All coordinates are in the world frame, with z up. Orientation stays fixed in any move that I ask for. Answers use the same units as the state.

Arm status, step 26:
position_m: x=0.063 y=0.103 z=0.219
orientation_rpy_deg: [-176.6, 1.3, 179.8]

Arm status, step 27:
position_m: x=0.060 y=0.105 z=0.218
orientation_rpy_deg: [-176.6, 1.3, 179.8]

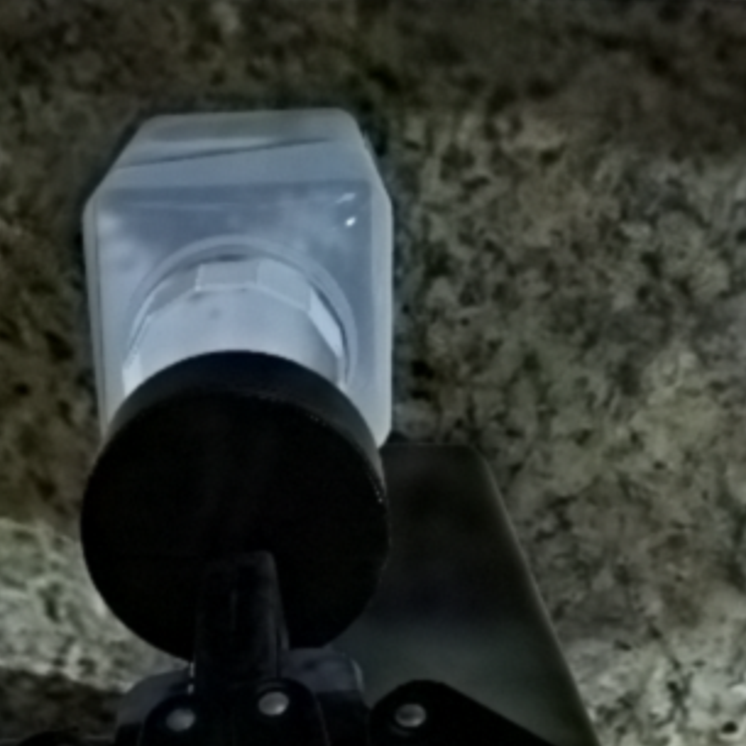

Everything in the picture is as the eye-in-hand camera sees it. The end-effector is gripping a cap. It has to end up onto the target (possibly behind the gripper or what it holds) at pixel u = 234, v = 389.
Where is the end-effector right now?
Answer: x=0.060 y=0.105 z=0.218
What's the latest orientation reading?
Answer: [-176.6, 1.3, 179.8]
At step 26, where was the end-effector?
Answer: x=0.063 y=0.103 z=0.219
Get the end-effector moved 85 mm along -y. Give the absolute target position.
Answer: x=0.060 y=0.020 z=0.218
